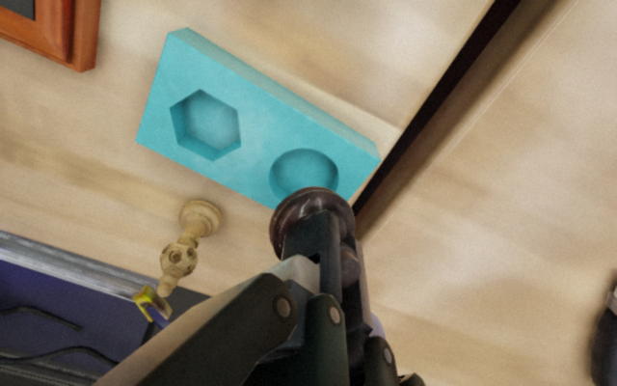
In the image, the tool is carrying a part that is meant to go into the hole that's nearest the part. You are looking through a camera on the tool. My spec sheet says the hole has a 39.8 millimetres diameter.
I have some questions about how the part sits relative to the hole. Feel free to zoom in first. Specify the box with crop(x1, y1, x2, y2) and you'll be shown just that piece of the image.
crop(150, 126, 410, 386)
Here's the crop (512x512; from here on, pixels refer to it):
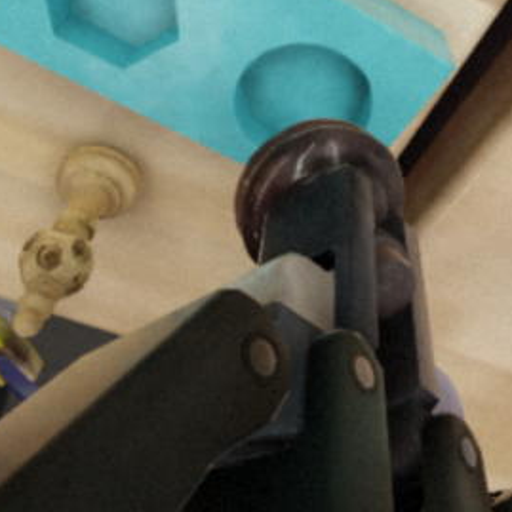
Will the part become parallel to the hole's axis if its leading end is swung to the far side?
no
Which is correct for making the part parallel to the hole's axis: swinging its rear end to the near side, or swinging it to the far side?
far side
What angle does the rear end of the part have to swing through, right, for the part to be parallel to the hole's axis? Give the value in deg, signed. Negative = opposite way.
-20
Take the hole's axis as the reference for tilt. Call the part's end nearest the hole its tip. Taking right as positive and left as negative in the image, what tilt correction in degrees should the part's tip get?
20°
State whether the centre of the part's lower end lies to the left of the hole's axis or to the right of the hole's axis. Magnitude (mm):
right, 4.0 mm
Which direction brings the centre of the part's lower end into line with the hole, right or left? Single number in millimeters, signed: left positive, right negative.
4.0
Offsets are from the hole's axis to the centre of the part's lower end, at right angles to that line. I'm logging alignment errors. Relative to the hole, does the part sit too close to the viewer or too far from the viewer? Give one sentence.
It sits too close to the viewer.
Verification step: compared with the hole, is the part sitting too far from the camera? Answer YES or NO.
NO
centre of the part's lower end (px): [312, 192]
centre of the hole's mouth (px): [303, 106]
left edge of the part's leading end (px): [231, 199]
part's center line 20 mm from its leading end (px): [345, 237]
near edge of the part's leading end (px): [311, 115]
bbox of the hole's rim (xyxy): [234, 42, 372, 162]
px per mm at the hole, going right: 3.5
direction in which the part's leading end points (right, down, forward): [-0.33, -0.34, 0.88]
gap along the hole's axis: 42.7 mm
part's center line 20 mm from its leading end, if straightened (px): [308, 257]
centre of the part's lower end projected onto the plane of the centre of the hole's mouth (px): [317, 96]
